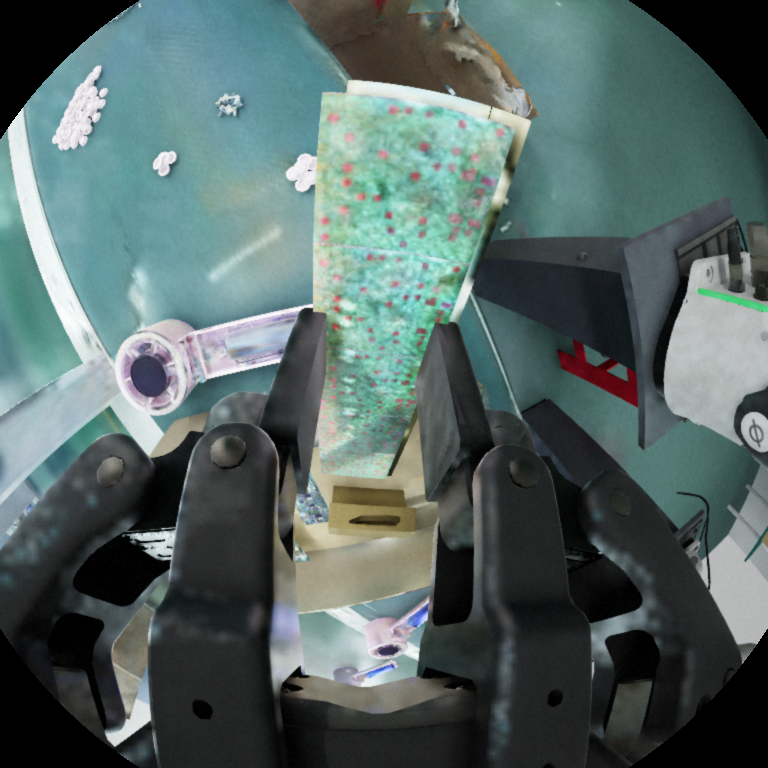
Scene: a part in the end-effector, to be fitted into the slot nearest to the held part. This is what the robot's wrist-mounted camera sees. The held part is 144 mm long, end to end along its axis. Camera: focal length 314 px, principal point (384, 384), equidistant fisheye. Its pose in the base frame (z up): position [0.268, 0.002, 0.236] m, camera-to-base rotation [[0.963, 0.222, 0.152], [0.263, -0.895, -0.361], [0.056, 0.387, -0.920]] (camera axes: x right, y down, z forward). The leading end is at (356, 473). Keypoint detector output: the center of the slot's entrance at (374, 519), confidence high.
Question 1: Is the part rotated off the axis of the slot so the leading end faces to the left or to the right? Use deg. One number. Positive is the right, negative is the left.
-0.4
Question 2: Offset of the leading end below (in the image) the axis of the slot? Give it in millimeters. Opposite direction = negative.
-4.3
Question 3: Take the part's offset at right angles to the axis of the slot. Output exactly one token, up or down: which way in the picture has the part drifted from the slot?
up
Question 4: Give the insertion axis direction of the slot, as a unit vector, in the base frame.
[0.12, -0.85, -0.51]
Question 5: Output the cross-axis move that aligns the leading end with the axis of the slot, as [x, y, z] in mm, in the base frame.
[18.5, 0.6, 3.4]
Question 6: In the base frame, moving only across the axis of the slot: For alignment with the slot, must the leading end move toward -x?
no
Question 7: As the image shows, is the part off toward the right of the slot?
No
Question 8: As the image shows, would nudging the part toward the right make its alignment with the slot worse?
No
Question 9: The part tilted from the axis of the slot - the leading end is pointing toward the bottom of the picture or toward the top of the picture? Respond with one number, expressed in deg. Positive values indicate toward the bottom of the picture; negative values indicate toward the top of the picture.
+1.2
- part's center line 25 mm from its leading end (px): (360, 451)
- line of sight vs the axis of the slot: 13.5 degrees
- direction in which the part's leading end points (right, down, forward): [-0.14, 0.61, 0.78]
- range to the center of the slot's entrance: 23.5 cm
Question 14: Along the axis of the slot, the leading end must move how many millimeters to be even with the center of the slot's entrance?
Hard to tell from nearly end-on: probably 78 to 102 mm. A side view would settle it.
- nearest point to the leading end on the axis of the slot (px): (394, 483)
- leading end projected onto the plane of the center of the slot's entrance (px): (349, 513)
